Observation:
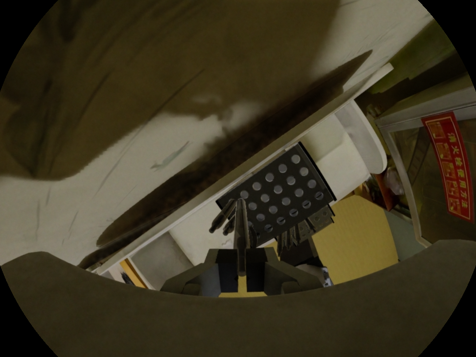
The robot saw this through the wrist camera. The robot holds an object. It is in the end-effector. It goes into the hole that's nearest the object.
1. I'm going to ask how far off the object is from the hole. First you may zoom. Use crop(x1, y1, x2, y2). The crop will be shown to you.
crop(190, 140, 290, 240)
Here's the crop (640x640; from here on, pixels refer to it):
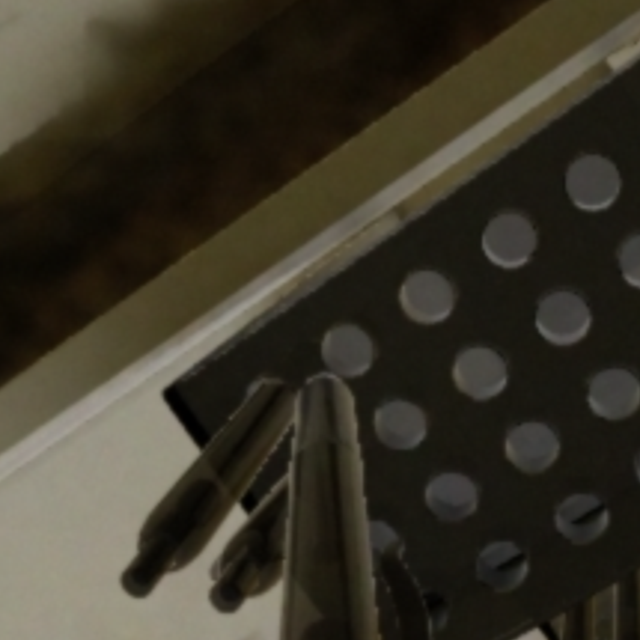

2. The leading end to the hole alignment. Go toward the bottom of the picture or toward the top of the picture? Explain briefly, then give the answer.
Leading end at (324, 380), hole at (347, 351)
Gap along the axis ≈ 15.7 mm
Pushed straight in, it lands at (339, 362)
Its miss has a component of 11.6 px toward the bottom of the picture
Scale that way ≈ 4.67 px/mm
Offset = 11.6 / 4.67 = 2.5 mm
Answer: Up

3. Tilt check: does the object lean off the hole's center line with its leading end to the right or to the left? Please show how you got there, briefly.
Leading end at (324, 380)
50 mm back along its center line: (325, 464)
If it were straight, that would be at (256, 458)
The difference has a component of 67.8 px to the right
At about 6.39 px/mm, that's 67.8 / 6.39 = 10.6 mm
Its back end leans asin(10.6 / 50) = 12° that way, so its leading end points to the left
Answer: Left

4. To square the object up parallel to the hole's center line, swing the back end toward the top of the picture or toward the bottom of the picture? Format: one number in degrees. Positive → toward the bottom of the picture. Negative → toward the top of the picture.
-1
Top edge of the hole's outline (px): (347, 325)
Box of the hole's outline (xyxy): [321, 325, 373, 376]
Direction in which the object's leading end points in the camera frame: [0.01, -0.14, 0.99]
